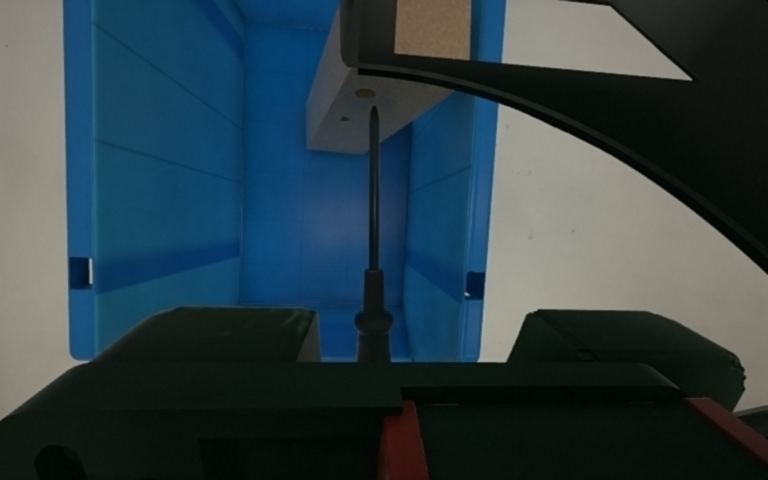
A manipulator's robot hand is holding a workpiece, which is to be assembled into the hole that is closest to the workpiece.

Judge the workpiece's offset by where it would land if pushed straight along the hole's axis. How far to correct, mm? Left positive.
3 mm

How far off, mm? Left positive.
-3 mm

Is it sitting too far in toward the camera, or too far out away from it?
Too far out away from it
